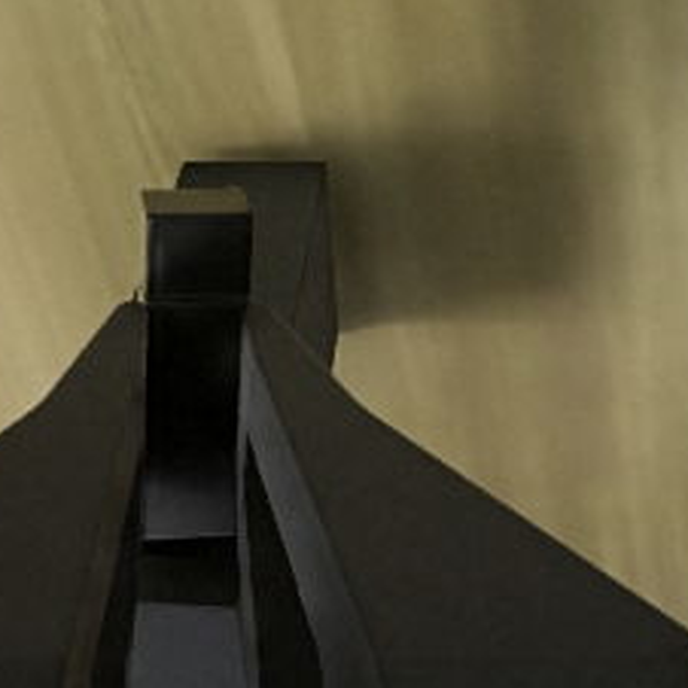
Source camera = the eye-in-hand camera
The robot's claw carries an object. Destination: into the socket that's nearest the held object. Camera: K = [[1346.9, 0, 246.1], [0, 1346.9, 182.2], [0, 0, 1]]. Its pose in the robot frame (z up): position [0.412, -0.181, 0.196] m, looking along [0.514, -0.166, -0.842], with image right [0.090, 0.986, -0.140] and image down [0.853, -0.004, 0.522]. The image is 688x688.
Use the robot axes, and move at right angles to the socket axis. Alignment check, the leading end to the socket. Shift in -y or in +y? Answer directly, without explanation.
-y
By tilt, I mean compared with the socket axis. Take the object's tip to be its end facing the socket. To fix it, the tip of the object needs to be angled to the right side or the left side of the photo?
It needs to be angled to the right side.
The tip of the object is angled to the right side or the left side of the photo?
It is angled to the left side.
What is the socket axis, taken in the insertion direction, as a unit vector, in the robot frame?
[1.00, 0.00, 0.00]
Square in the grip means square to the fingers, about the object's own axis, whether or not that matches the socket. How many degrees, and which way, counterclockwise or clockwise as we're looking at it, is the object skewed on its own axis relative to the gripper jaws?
6 degrees counterclockwise
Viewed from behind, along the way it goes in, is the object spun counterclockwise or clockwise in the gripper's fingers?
counterclockwise
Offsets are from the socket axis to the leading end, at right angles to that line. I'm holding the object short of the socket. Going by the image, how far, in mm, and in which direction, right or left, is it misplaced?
4.1 mm, right
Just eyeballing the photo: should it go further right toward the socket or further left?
It should go further left.
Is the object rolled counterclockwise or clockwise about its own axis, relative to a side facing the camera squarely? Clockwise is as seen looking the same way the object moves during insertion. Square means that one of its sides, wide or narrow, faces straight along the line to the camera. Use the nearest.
counterclockwise
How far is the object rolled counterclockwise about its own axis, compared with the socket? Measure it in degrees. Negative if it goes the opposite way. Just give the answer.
18
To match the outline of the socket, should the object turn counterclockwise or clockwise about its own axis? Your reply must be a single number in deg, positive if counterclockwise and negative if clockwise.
-18
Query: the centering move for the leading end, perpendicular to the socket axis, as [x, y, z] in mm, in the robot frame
[0.0, -5.0, -2.2]
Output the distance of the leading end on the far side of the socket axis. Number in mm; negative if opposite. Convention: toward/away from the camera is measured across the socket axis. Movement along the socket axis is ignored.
-3.7
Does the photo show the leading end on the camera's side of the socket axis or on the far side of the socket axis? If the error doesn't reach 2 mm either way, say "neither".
camera's side
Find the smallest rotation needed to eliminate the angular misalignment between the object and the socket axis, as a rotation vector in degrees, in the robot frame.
[0, 14, 6]
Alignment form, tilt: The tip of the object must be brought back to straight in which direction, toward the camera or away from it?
The tip must be brought back 11° away from the camera.
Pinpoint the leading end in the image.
(186, 519)
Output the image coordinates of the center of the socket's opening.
(151, 526)
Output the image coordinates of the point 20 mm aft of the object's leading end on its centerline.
(191, 360)
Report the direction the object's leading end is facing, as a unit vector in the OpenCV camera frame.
[-0.04, 0.95, 0.32]
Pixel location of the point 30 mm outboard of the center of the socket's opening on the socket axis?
(115, 322)
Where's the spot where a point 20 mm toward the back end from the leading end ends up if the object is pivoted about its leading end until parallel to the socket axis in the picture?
(165, 383)
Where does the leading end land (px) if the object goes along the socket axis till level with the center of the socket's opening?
(190, 542)
